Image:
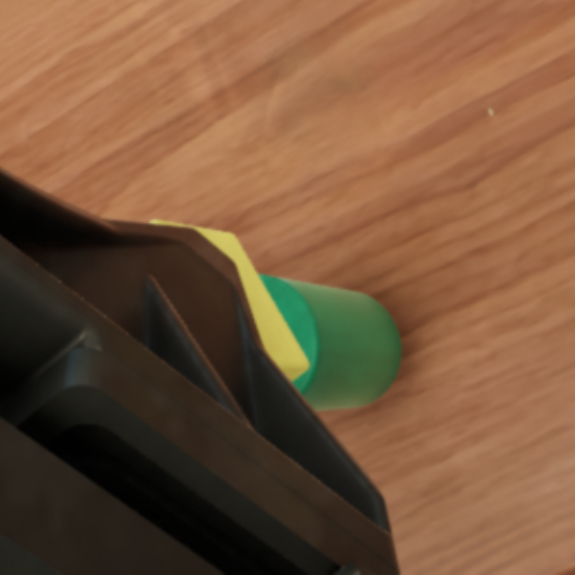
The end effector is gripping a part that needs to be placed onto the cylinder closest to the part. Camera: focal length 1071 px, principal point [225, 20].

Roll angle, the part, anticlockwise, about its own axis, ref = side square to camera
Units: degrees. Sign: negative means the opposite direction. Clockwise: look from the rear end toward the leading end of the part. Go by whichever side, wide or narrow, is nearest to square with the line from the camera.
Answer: 32
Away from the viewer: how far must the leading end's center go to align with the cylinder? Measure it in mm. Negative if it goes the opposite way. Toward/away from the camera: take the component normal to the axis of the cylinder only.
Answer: 3
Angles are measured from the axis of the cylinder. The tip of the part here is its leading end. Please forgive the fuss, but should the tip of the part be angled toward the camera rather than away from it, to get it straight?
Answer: No
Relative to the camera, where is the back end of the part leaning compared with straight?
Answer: Away from the camera
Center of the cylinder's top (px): [253, 344]
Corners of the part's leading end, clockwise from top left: [133, 315], [234, 230], [314, 366], [203, 452]
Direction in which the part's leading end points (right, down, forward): [0.51, 0.24, 0.83]
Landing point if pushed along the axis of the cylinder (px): [265, 341]
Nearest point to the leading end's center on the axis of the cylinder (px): [205, 342]
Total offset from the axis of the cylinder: 3 mm
